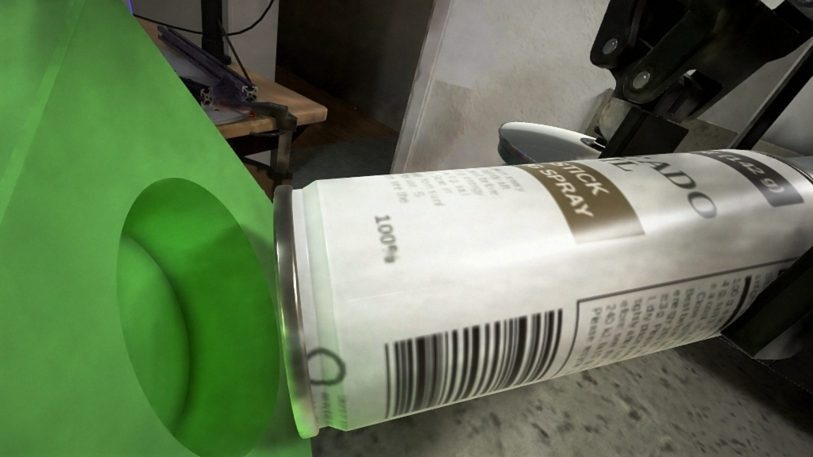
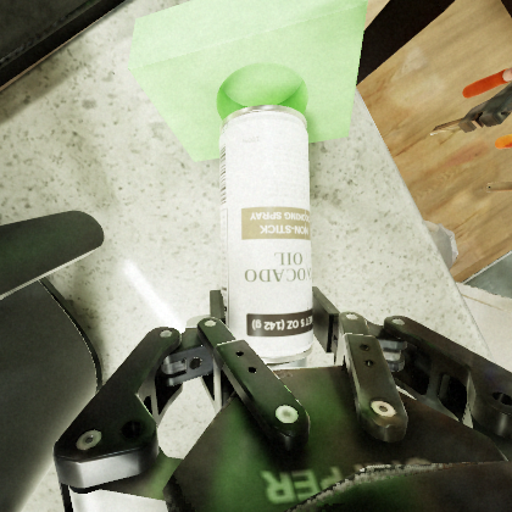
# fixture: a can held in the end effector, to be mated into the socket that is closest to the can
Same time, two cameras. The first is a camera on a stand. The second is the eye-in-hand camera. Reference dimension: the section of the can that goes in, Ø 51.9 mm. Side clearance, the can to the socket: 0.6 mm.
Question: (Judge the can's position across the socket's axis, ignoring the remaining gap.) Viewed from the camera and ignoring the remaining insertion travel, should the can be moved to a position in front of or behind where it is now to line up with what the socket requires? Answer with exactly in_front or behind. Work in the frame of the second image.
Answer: in_front

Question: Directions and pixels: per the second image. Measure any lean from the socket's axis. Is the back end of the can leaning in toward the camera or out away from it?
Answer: away

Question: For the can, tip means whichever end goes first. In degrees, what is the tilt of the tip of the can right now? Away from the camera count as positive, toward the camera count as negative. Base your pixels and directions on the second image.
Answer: -15°
